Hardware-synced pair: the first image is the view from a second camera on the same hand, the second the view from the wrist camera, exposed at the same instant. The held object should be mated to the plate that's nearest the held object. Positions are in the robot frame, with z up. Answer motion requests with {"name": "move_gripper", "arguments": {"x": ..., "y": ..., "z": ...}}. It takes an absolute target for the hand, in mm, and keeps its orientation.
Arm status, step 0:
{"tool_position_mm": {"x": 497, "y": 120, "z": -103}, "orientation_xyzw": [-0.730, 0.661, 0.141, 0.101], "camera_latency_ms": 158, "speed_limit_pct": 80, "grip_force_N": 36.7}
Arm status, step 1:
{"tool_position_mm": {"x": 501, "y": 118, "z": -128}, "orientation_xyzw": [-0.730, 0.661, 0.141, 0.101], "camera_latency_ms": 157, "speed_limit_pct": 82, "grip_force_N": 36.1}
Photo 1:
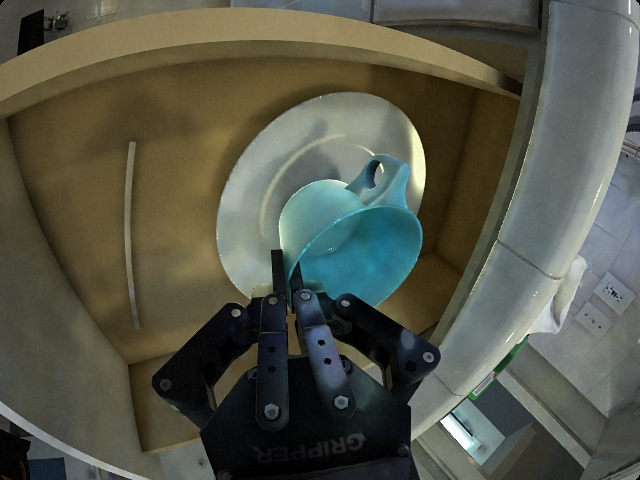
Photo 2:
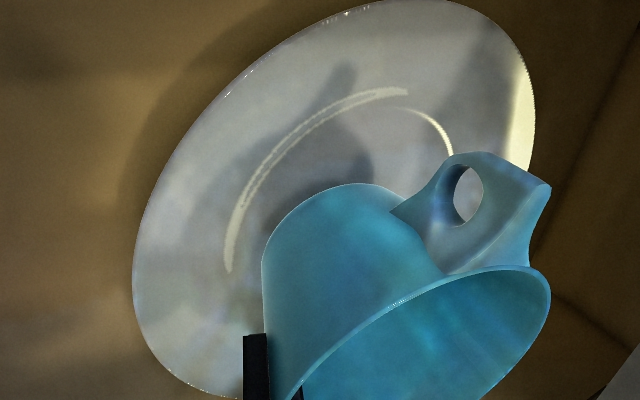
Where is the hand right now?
{"x": 501, "y": 118, "z": -128}
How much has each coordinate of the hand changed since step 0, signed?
{"x": 4, "y": -2, "z": -25}
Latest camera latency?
157 ms
